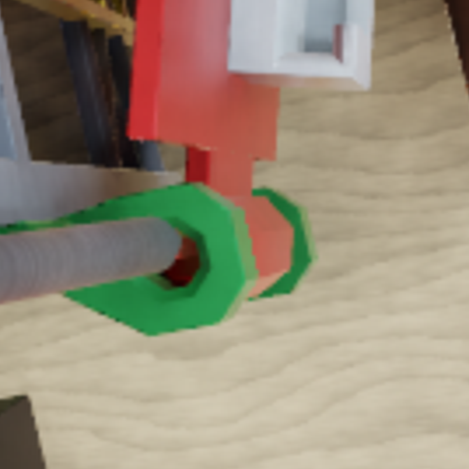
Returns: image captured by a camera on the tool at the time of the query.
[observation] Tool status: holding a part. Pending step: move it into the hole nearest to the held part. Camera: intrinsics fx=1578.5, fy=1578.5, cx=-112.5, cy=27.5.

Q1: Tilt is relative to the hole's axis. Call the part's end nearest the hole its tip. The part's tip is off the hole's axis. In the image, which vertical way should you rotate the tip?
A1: Down

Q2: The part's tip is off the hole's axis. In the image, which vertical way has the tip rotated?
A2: Up

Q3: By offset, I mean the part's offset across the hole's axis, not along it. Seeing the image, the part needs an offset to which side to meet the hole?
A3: The left

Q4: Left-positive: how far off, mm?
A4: -1.3 mm

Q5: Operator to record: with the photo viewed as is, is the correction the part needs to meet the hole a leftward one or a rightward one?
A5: Leftward

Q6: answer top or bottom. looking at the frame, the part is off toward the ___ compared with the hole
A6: top

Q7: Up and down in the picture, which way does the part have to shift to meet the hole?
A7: Down

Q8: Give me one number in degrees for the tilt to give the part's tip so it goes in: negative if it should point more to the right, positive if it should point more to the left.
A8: +10°

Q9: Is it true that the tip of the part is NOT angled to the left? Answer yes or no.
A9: yes

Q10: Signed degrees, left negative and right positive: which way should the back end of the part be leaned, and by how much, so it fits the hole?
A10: +10°
